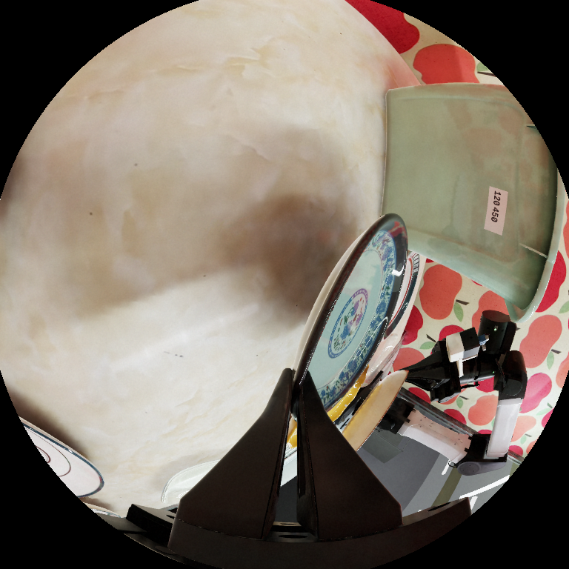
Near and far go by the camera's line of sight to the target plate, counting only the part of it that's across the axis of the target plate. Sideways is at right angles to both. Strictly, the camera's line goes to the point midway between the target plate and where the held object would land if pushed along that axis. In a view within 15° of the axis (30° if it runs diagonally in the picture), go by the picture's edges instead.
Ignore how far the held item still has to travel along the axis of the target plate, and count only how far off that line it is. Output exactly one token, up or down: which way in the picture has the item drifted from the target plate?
up
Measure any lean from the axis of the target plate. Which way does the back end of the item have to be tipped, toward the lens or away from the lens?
Toward the lens
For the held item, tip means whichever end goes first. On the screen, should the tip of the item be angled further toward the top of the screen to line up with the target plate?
Yes
